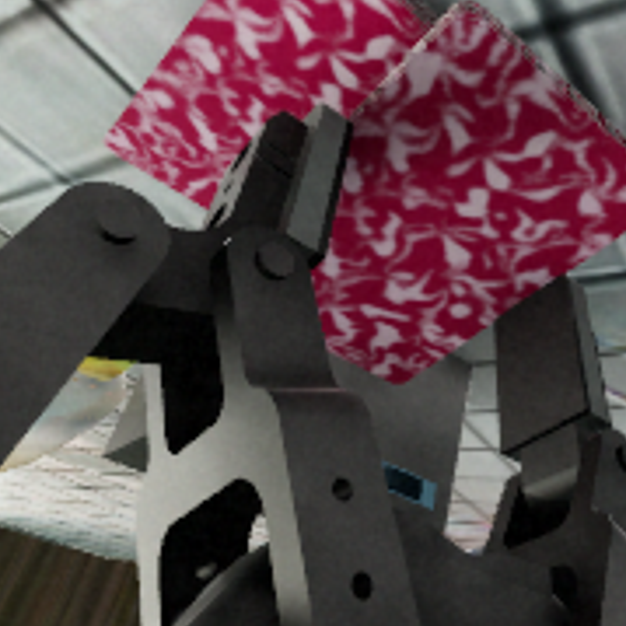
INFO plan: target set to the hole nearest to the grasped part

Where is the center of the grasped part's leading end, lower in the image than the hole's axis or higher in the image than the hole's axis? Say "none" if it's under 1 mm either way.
higher
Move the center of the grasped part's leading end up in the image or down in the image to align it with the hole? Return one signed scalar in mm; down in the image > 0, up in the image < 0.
32.6
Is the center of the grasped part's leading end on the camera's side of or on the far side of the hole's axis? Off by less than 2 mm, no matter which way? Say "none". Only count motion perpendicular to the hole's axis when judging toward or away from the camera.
camera's side
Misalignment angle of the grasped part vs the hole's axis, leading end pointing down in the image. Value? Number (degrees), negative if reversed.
11
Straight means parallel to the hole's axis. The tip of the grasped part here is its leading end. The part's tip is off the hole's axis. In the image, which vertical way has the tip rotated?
Down
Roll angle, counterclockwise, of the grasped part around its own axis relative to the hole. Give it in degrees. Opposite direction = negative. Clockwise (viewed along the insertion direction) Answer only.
0
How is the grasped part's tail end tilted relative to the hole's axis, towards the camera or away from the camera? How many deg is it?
away, 9 degrees
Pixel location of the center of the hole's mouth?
(340, 455)
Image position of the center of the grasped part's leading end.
(307, 333)
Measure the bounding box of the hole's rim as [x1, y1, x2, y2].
[241, 404, 422, 502]
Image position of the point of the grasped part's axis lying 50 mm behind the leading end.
(440, 222)
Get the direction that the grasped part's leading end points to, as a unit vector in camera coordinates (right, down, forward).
[-0.67, 0.54, 0.51]
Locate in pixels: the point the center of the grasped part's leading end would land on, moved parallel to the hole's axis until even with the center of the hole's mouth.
(265, 355)
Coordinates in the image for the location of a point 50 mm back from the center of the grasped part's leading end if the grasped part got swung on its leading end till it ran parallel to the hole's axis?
(435, 266)
